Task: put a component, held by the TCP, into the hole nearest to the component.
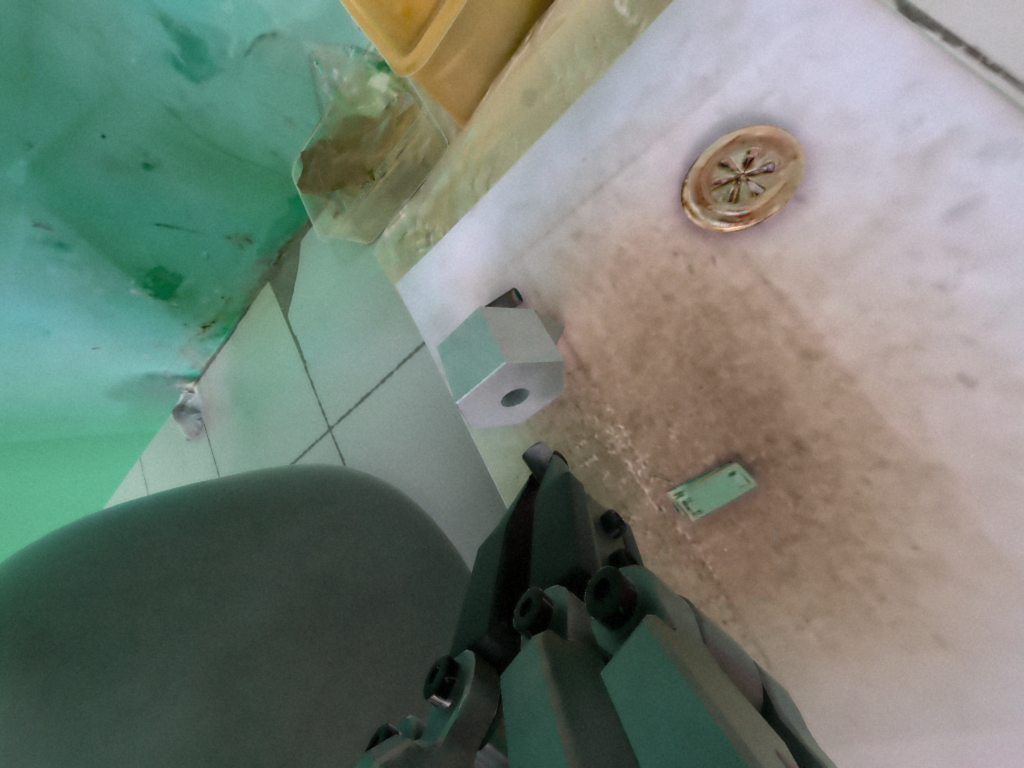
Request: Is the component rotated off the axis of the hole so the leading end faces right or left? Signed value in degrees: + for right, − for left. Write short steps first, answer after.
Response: Leading end at (533, 449)
10 mm back along its center line: (550, 473)
If it were straight, that would be at (545, 476)
The difference has a component of 6.1 px right
At about 3.08 px/mm, that's 6.1 / 3.08 = 2.0 mm
Its rear end leans asin(2.0 / 10) = 12° that way, so its leading end points left
Answer: -12
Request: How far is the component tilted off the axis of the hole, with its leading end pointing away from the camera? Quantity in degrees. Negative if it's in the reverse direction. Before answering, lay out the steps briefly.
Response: If it were straight, the component would be seen about 71° from end-on
It's seen about 75° from end-on
Its rear end leans 75 - 71 = 4° away from the camera, so its leading end points towards the camera
Answer: -4
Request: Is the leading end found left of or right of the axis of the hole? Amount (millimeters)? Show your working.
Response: Leading end at (533, 449), hole at (515, 397)
Gap along the axis ≈ 20.7 mm
Pushed straight in, it lands at (511, 400)
Its miss has a component of 4.7 px left
Scale that way ≈ 2.68 px/mm
Offset = 4.7 / 2.68 = 1.8 mm
Answer: left, 1.8 mm
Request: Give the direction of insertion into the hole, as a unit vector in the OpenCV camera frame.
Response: [-0.36, -0.77, 0.52]
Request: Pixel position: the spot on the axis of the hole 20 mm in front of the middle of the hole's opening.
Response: (536, 444)
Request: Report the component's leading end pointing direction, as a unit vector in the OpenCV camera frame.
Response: [-0.54, -0.71, 0.45]
